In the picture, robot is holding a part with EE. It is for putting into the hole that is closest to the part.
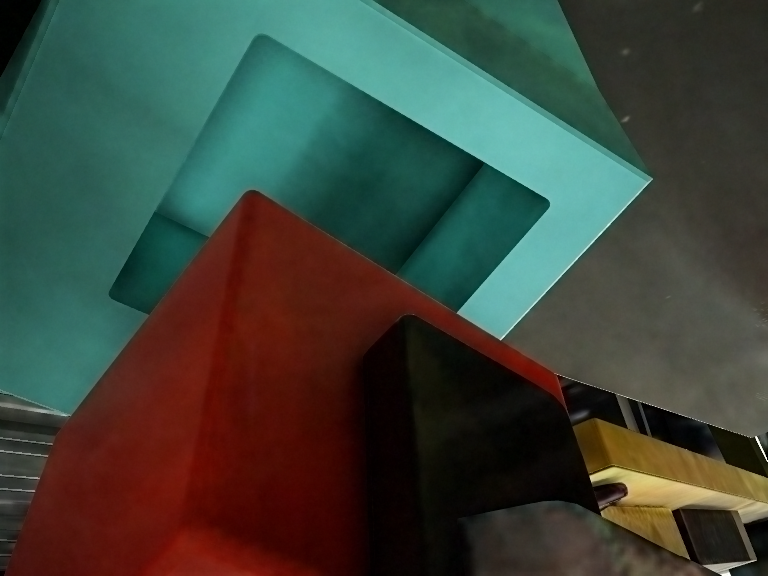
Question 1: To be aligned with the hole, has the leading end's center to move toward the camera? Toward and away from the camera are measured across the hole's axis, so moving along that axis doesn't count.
yes
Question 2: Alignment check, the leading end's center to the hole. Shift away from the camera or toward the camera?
toward
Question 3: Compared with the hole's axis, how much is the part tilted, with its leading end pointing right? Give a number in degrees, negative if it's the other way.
1
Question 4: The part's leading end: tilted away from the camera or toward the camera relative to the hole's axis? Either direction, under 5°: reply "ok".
ok
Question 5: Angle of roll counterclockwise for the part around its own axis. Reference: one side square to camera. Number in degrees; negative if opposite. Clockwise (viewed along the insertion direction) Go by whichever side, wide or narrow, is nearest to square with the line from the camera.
-33
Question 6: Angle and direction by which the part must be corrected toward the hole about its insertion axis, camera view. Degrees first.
5° counterclockwise
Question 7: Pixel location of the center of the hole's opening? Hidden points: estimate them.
(324, 250)
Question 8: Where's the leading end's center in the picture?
(303, 403)
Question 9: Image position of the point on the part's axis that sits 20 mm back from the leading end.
(296, 534)
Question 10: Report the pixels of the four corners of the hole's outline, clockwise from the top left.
(258, 29), (553, 202), (371, 409), (105, 296)
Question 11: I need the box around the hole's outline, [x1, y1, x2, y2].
[105, 29, 553, 409]
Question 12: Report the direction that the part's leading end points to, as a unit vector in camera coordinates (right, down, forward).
[-0.04, -0.60, 0.80]
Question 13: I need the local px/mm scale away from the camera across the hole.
5.6
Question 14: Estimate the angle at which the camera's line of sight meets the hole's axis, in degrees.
35°
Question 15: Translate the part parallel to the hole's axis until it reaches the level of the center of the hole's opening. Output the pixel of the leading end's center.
(307, 289)
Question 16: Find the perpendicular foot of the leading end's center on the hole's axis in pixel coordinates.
(323, 363)
